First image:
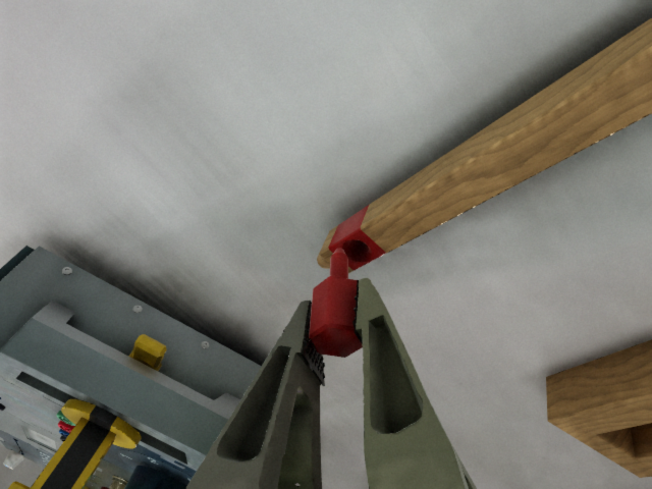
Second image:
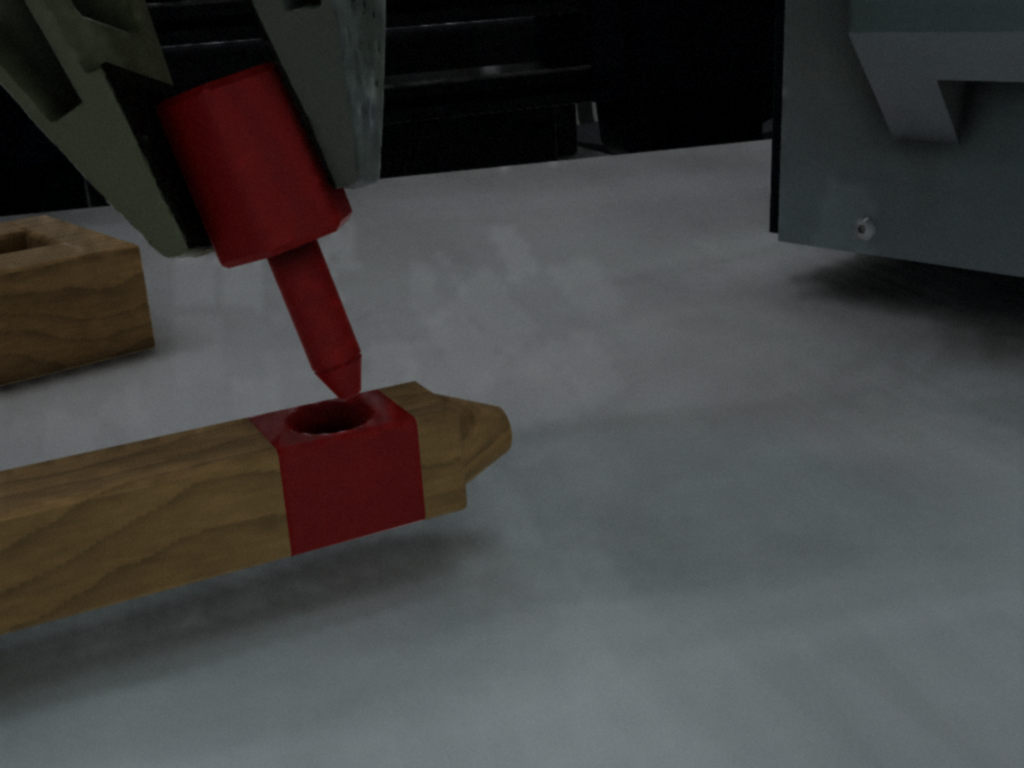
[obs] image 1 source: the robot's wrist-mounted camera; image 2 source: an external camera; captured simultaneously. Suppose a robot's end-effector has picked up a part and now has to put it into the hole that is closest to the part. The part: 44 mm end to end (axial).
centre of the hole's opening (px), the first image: (357, 251)
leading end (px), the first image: (339, 250)
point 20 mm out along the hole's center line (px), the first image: (343, 287)
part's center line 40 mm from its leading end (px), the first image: (337, 332)
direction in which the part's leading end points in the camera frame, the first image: [0.04, -0.67, 0.74]
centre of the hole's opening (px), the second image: (329, 417)
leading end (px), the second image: (350, 395)
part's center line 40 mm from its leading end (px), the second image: (236, 110)
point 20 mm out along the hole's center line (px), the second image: (313, 280)
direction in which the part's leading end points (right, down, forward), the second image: [0.33, 0.91, 0.26]
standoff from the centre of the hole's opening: 5.0 mm
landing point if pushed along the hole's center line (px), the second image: (354, 429)
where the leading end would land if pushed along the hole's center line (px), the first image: (343, 241)
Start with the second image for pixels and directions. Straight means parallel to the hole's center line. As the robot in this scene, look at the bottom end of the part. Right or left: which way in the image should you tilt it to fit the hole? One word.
left
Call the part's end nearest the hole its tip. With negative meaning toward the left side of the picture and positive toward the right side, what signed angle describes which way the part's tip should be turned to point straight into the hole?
-15°
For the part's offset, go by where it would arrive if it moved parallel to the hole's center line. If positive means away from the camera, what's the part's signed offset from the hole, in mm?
-6.2 mm
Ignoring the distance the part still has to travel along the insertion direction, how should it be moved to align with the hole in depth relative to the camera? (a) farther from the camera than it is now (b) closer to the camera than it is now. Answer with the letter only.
a
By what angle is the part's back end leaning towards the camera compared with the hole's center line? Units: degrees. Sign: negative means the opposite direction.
-6
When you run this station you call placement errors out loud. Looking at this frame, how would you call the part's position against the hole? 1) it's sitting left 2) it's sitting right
2
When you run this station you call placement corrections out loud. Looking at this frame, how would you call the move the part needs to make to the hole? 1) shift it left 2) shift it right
1
